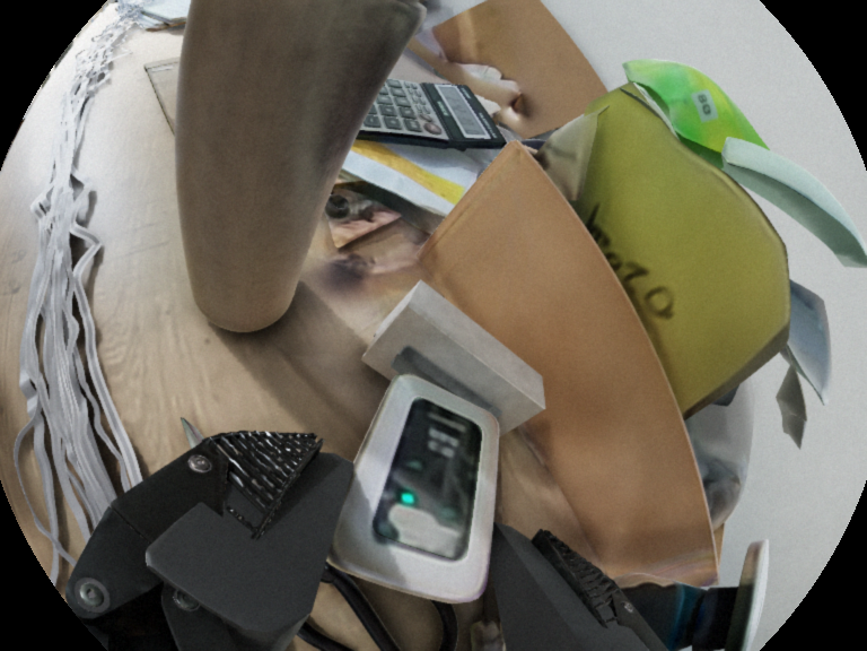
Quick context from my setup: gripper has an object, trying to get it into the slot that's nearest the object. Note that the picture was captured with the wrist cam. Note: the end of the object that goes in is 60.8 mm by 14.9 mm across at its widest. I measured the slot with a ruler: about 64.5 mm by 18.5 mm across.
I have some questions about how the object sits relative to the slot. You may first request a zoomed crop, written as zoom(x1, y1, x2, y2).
zoom(220, 170, 650, 600)
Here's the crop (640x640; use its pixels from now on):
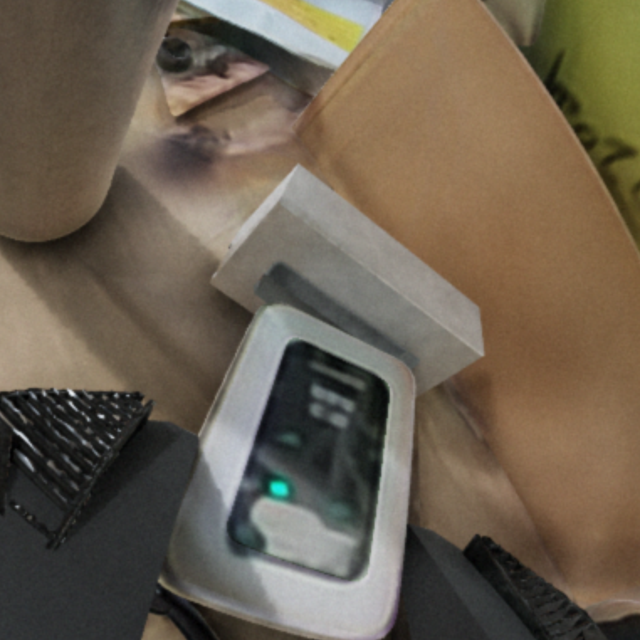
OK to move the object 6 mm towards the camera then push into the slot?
No. Twist the object 11° clockwise, as seen from its rear end. Then make that move, and slide it straight in.
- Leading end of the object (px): (336,341)
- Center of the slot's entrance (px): (338,328)
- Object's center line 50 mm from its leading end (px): (306,463)
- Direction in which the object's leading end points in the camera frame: [0.19, -0.53, 0.83]
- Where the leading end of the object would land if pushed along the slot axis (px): (336,340)
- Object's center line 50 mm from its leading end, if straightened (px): (307,464)
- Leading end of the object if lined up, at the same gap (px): (338,329)
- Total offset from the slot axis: 6 mm
